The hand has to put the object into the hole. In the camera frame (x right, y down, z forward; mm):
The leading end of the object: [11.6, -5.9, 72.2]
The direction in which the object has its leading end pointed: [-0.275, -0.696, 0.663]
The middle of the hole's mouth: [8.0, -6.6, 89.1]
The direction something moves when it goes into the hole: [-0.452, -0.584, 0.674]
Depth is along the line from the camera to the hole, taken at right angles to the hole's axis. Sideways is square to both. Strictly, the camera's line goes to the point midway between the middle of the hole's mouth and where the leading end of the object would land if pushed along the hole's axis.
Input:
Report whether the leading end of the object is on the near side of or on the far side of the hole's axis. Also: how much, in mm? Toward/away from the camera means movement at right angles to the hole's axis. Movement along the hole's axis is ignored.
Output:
10 mm to the near side

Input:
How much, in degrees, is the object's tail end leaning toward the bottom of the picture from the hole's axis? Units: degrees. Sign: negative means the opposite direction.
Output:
12

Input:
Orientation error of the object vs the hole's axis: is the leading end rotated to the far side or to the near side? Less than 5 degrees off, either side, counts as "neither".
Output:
neither

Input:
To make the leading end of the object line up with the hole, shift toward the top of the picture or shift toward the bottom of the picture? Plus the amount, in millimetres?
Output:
4 mm down
